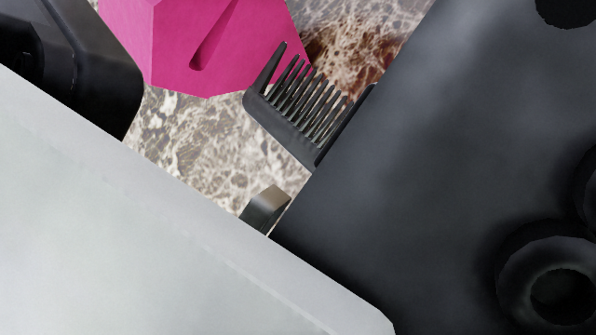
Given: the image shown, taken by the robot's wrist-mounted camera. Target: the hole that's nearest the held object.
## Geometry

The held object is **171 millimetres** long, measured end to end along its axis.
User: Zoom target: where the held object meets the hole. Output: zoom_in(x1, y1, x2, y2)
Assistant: zoom_in(170, 0, 400, 230)
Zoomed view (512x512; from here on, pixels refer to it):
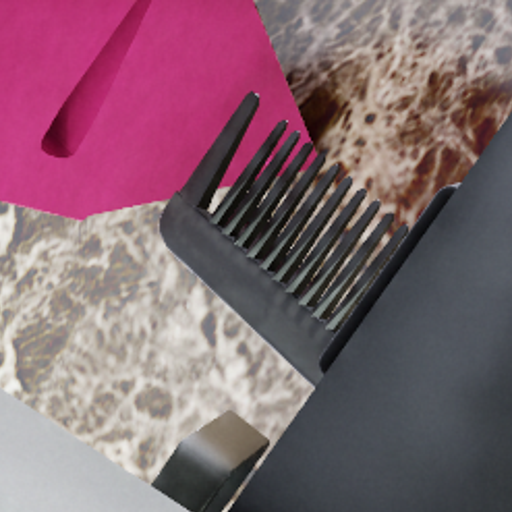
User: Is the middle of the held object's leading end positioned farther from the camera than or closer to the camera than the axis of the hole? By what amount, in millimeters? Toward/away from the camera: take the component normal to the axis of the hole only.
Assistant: 4.5 mm farther
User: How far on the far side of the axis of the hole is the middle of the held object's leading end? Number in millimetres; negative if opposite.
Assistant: 4.5
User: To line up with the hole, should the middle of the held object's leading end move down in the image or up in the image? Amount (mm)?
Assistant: 0.2 mm up
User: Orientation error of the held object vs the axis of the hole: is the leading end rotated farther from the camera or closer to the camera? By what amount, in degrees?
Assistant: 0.9° closer
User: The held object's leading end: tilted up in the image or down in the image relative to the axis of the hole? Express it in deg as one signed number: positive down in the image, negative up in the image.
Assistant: -0.4
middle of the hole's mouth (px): [101, 73]
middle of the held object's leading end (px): [203, 162]
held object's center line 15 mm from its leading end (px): [271, 221]
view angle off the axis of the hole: 48.3°
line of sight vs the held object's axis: 55.6°
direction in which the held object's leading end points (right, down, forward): [-0.66, -0.63, 0.41]
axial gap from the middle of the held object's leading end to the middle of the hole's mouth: 21.0 mm
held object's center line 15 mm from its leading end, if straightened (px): [271, 220]
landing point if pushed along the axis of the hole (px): [116, 88]
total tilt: 1.0°
